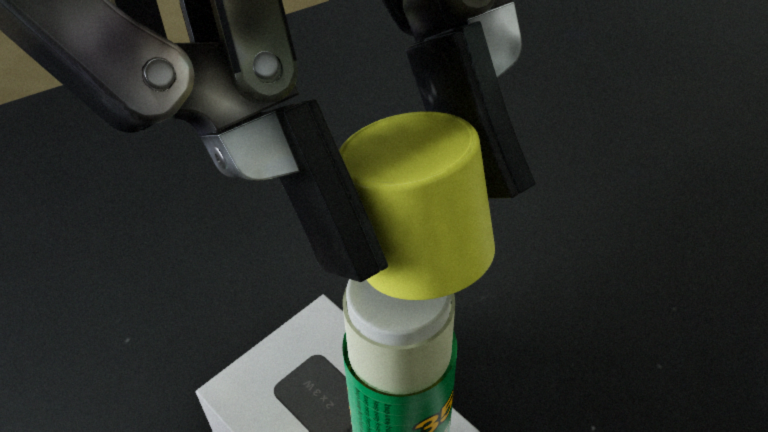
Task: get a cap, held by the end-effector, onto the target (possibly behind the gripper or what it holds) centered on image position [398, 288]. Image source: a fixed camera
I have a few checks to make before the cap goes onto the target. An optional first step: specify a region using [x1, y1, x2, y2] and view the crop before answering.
[290, 70, 600, 380]
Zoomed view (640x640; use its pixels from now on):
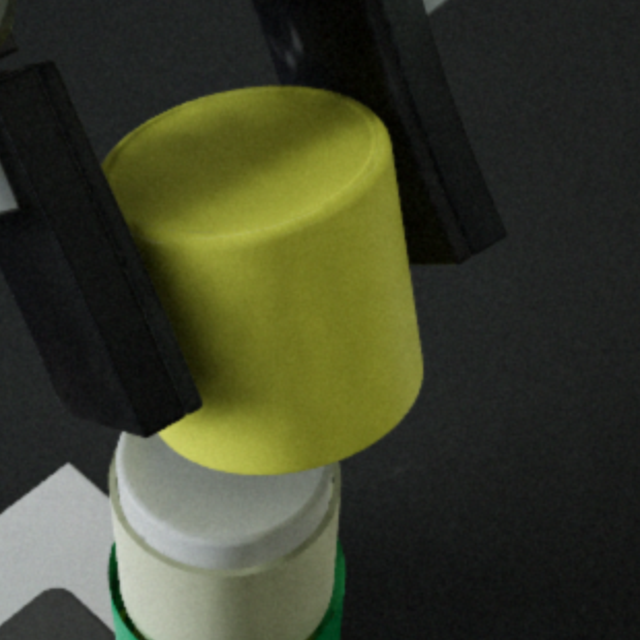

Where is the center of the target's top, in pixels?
(224, 451)

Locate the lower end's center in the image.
(284, 381)

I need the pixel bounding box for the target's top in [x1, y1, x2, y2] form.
[114, 366, 333, 544]

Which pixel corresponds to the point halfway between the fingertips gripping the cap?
(290, 336)

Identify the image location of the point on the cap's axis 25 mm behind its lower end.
(245, 189)

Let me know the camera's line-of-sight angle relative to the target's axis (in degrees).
36°

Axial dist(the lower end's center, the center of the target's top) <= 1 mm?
No

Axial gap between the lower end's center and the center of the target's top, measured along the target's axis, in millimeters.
10 mm

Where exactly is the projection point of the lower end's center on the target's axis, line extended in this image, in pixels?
(223, 396)

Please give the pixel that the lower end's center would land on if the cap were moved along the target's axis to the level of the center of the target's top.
(282, 437)

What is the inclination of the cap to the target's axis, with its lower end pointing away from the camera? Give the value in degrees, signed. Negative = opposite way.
-12

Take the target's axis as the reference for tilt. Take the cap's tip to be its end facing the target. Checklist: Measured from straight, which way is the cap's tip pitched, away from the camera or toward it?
The tip is pitched 12° toward the camera.

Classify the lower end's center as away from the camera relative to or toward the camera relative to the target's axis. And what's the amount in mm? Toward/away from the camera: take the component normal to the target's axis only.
Away, 2 mm

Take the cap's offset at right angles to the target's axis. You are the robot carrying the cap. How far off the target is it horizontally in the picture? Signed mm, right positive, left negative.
+7 mm

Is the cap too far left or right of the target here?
right

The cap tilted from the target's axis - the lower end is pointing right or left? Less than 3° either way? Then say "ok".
Right

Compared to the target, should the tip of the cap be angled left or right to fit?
Left.
